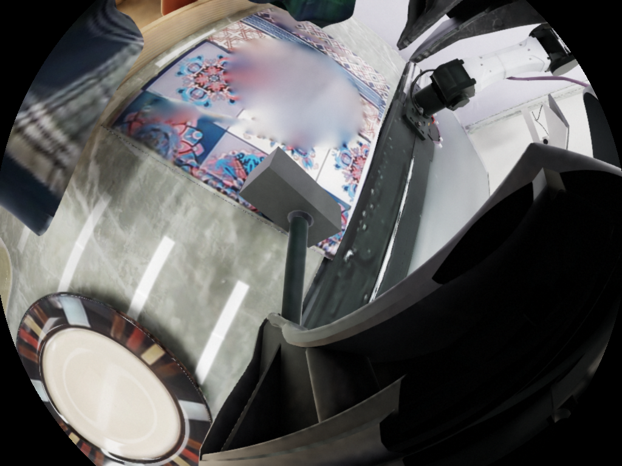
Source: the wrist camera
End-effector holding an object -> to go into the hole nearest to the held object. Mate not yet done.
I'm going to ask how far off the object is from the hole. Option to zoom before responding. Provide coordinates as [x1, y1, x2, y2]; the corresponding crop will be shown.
[250, 200, 350, 300]
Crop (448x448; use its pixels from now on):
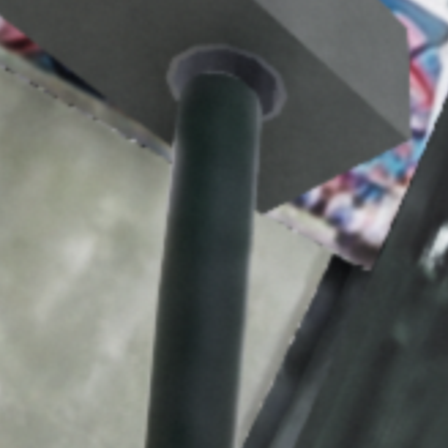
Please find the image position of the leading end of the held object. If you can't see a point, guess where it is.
x=222, y=90
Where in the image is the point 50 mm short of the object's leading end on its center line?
x=199, y=338
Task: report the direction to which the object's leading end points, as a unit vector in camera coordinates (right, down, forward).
[0.02, -0.65, 0.76]
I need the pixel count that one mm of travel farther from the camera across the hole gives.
4.4
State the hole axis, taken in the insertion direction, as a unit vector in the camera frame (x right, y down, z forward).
[0.08, -0.74, 0.67]
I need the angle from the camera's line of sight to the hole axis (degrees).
45°
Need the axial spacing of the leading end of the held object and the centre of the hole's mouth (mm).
1.4 mm
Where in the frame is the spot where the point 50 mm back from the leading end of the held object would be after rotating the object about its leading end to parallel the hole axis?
x=179, y=365
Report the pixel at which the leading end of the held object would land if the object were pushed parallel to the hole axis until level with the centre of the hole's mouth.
x=223, y=84
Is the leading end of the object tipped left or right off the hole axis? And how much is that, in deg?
left, 2°
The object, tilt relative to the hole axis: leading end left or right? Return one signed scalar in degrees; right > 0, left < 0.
-2
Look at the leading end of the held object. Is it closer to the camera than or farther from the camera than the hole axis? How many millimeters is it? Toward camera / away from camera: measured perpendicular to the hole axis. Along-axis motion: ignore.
closer, 0.5 mm
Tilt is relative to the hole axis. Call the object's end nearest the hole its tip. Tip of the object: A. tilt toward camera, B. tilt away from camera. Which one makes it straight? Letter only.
A
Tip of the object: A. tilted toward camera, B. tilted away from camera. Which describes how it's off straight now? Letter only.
B
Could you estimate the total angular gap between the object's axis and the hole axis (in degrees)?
8°
